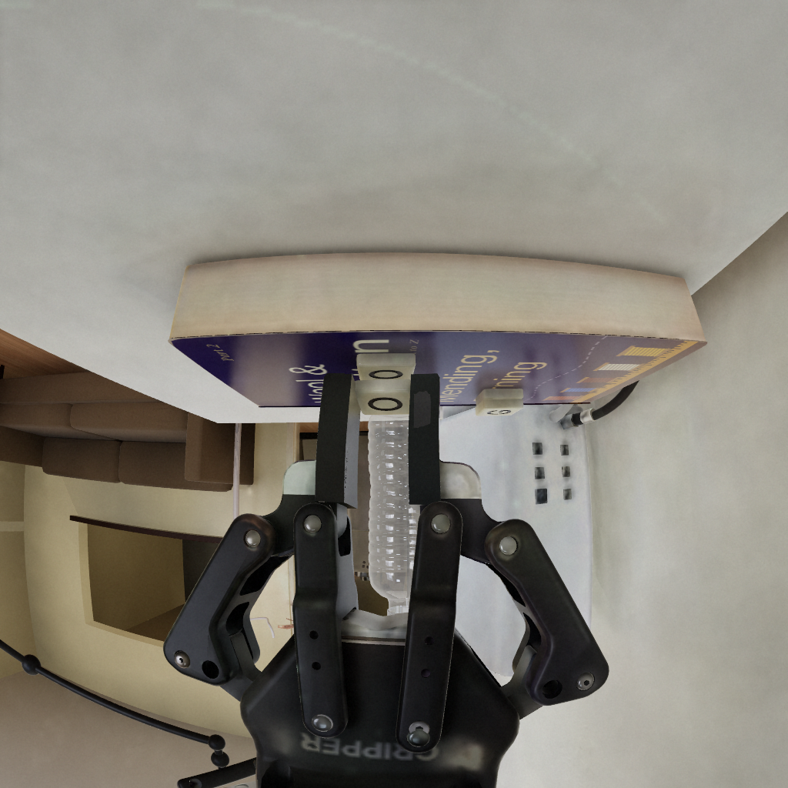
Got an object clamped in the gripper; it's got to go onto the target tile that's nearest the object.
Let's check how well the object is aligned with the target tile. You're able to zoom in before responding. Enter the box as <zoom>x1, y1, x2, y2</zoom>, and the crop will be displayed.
<zoom>330, 340, 440, 450</zoom>
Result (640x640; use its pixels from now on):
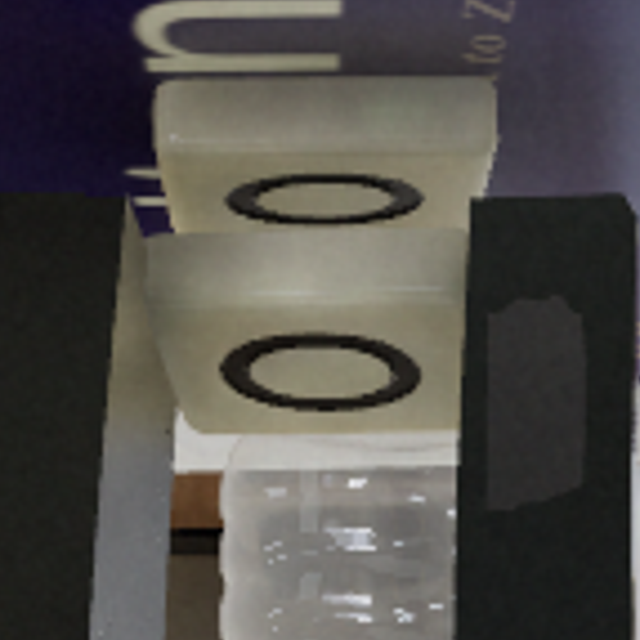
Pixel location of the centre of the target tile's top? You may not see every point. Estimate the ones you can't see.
(325, 199)
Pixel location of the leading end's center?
(324, 305)
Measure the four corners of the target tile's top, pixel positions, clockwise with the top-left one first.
(150, 151), (502, 148), (477, 242), (170, 245)
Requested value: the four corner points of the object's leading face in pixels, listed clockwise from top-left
(130, 231), (478, 223), (498, 371), (191, 377)
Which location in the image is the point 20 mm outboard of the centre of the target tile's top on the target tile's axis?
(329, 535)
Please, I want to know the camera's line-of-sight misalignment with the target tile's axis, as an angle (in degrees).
73°
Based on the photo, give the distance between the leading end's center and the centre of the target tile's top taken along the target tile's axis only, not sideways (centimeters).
0.65 cm
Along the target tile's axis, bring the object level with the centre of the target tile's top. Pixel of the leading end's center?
(323, 199)
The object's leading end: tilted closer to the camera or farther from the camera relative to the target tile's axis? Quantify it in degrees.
farther, 12°
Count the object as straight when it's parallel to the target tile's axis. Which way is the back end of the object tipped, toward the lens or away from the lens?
Toward the lens
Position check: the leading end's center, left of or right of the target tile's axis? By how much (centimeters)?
left, 0.01 cm
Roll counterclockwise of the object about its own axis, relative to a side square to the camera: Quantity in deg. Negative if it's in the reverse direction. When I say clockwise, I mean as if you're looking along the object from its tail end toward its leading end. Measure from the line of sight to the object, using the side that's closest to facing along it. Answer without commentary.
8
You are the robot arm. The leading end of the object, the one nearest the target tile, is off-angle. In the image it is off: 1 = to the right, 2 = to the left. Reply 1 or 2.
1
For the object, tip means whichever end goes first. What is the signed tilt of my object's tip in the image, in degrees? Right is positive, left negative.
3°
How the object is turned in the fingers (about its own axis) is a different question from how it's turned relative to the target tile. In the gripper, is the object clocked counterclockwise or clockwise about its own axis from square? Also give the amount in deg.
counterclockwise, 2°
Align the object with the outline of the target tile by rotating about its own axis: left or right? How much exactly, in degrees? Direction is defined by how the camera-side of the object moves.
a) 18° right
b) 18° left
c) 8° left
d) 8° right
d
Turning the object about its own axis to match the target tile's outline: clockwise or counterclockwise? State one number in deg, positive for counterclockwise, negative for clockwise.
-8
